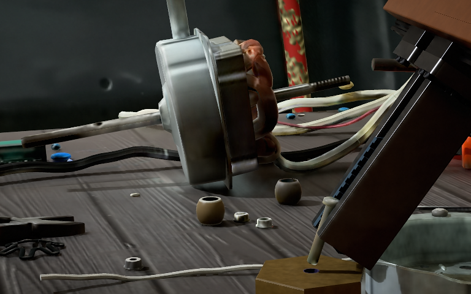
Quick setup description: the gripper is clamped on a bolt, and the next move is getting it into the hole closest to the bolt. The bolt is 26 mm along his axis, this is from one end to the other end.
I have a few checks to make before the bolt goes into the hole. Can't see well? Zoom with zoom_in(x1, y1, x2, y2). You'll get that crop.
zoom_in(280, 174, 400, 294)
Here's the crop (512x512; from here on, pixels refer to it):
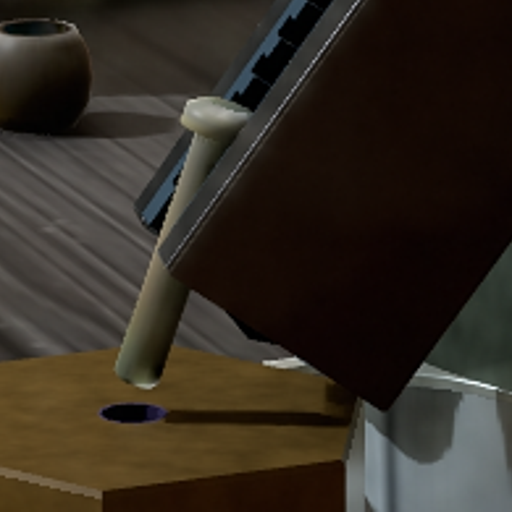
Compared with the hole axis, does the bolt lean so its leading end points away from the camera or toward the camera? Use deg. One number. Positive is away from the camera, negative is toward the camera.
-2
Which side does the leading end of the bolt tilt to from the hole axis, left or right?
left
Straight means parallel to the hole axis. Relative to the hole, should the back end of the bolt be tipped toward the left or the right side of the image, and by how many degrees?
Toward the left side, 19 degrees
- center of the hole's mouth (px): (133, 413)
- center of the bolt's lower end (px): (134, 381)
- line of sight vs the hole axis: 73°
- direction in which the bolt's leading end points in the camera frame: [-0.30, 0.94, 0.16]
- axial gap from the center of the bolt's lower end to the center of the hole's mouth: 3 mm
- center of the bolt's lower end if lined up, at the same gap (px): (132, 380)
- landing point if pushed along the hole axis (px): (134, 414)
